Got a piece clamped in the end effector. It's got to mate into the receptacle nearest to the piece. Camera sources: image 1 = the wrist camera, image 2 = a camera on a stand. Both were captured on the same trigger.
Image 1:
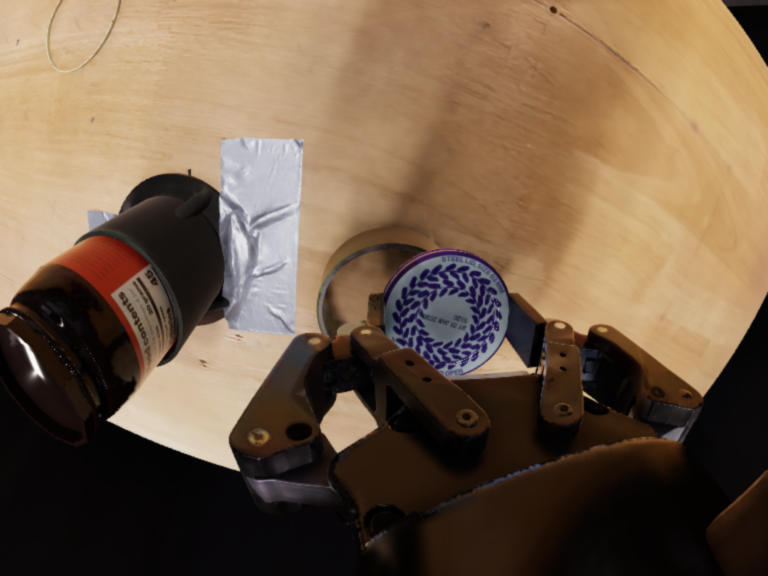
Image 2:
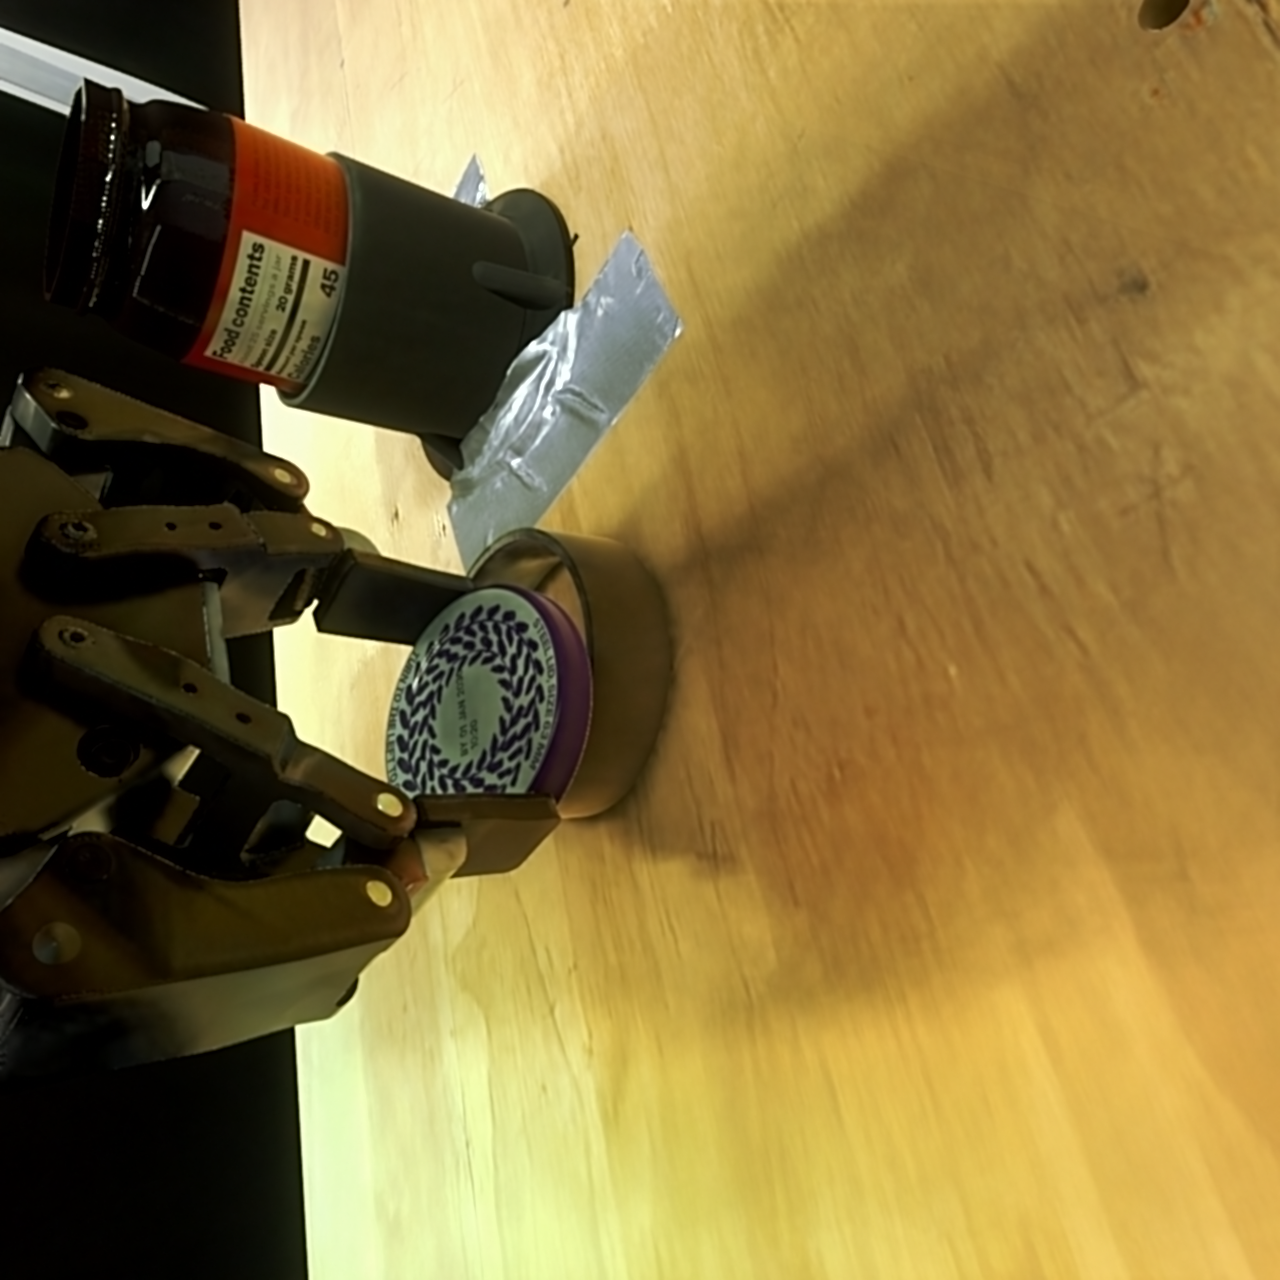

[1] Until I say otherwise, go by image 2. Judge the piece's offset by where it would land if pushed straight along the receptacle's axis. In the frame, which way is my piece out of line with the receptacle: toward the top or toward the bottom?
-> bottom
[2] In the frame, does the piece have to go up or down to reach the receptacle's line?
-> It has to go up in the frame.
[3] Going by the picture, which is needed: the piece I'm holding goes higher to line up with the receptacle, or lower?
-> higher
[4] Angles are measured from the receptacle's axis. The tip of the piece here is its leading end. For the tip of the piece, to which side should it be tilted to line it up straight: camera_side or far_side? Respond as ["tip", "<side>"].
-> ["tip", "camera_side"]
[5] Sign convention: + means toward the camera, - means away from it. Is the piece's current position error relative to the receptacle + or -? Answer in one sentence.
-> The error is +.
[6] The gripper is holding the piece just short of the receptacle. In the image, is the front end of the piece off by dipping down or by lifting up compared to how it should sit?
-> down
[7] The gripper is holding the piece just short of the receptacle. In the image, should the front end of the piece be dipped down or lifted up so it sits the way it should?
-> up
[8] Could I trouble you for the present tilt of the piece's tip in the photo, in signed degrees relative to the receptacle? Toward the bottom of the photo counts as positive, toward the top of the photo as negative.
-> +9°
